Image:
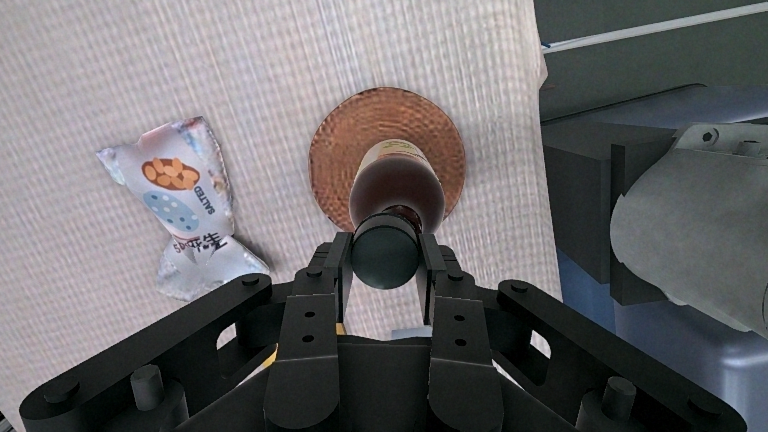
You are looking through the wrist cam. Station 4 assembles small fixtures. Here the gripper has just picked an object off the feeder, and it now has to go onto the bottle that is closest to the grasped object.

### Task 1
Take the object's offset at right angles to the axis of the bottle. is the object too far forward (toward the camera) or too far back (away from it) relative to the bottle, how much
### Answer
too far forward, 2.6 mm
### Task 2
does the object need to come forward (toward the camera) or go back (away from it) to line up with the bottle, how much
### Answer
back, 2.6 mm
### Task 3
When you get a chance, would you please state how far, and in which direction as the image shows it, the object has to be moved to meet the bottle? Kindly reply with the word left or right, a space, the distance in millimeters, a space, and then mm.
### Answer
right 6.5 mm
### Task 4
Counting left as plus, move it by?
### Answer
-6.5 mm
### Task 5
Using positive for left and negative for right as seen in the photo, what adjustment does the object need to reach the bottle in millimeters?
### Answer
-6.5 mm
